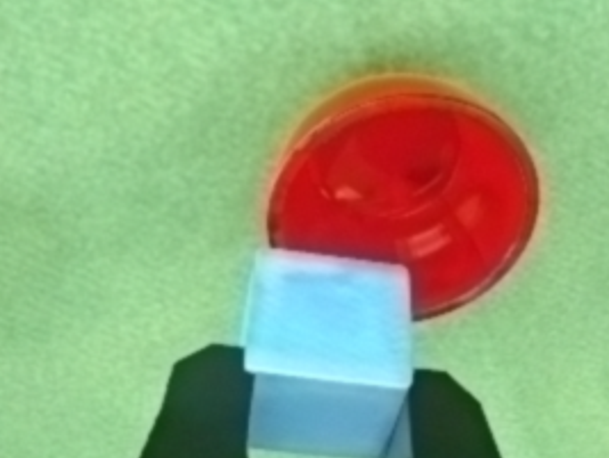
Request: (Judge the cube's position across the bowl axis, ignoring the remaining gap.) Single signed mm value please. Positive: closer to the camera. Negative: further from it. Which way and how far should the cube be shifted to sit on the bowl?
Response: 6

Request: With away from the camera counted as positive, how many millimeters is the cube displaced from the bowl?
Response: 6 mm

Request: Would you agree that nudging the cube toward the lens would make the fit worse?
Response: No

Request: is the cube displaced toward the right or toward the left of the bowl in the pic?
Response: toward the left

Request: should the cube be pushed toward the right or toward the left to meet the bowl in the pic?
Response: toward the right

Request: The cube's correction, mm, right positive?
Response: 17 mm

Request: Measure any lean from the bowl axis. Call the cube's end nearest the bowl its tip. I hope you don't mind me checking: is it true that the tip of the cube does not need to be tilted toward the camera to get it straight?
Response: Yes

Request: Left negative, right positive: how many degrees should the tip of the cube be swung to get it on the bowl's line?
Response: -10°

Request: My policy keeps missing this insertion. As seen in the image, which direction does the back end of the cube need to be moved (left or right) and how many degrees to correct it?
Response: Right, 10 degrees

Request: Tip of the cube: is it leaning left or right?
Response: Right.
